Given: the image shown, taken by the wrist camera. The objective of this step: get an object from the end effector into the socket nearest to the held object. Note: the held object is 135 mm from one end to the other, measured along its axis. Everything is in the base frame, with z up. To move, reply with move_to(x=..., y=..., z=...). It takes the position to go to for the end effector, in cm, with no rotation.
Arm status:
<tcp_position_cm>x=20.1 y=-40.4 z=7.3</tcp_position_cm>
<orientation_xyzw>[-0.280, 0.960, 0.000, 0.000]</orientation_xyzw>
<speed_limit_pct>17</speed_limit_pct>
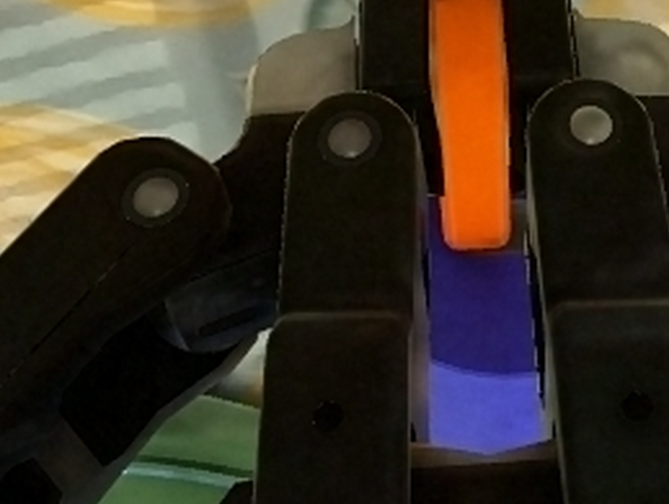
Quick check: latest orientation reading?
[-0.280, 0.960, 0.000, 0.000]
